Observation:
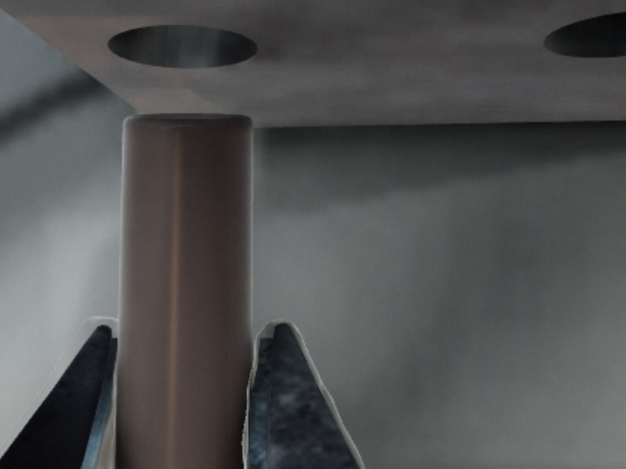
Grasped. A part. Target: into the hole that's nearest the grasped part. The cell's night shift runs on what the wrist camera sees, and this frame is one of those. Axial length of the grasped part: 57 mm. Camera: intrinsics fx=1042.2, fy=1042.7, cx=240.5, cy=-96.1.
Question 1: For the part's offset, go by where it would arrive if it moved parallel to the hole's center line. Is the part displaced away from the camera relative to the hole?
Yes

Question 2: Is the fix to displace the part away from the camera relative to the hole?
No

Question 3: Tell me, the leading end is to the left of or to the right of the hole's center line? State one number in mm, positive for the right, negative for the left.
+0.6

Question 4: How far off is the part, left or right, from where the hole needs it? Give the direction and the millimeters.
0.6 mm right

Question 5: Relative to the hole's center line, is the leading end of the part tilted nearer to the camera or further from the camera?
Nearer

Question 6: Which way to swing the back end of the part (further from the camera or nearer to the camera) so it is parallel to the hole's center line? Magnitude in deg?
Nearer, 11°

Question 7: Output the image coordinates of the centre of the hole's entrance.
(183, 48)

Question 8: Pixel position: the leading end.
(188, 115)

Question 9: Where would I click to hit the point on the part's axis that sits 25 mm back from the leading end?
(185, 401)

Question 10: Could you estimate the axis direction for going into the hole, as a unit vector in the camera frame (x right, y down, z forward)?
[0.00, -0.94, 0.35]

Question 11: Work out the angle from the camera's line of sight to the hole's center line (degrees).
78°

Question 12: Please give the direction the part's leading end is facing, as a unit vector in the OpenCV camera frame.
[0.00, -0.99, 0.16]

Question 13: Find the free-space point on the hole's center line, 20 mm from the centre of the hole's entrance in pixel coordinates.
(179, 276)

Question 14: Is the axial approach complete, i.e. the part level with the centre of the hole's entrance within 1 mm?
No

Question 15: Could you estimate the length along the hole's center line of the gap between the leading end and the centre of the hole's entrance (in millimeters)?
5.9 mm

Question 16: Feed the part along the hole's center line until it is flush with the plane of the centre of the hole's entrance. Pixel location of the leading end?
(189, 53)

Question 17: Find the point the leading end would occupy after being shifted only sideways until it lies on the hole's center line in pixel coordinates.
(182, 112)

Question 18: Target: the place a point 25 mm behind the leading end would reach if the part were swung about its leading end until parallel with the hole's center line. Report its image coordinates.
(183, 413)
